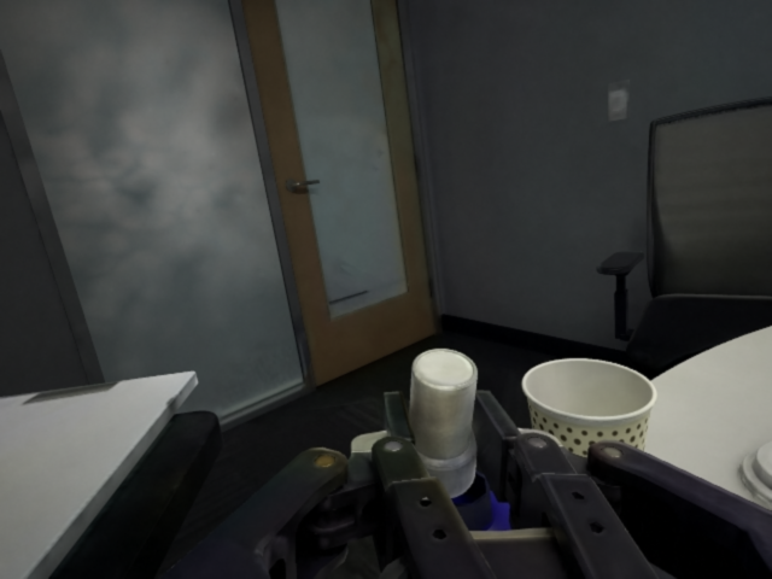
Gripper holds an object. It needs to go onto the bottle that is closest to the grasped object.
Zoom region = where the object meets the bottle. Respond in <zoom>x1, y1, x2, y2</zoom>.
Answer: <zoom>270, 289, 560, 579</zoom>
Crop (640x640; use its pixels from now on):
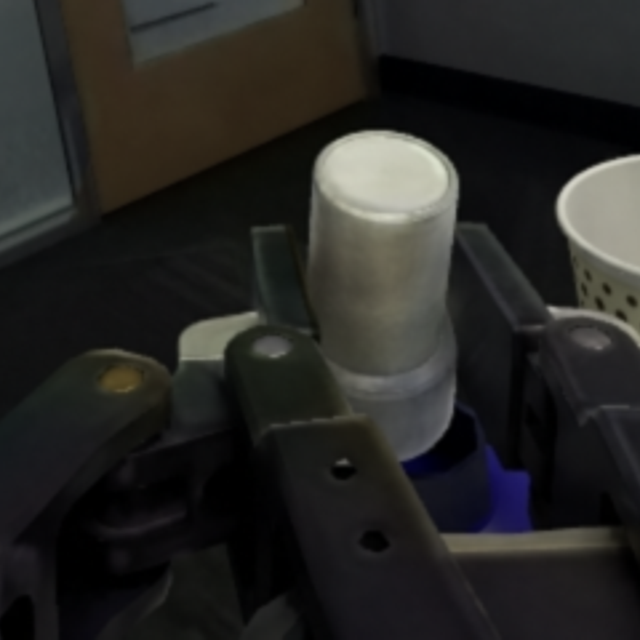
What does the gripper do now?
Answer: Swing the object's back end 9° left and 14° farther from the camera, pivoting on its bottom. Move the object 8 mm right. Then push it straight on.
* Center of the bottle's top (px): [420, 434]
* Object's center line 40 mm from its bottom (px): [383, 207]
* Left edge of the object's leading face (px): [281, 389]
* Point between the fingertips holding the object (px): [364, 276]
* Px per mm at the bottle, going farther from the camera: 3.9
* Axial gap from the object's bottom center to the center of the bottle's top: 10 mm
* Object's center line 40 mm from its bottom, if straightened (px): [339, 175]
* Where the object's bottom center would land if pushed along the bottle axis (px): [373, 441]
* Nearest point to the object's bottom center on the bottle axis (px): [414, 384]
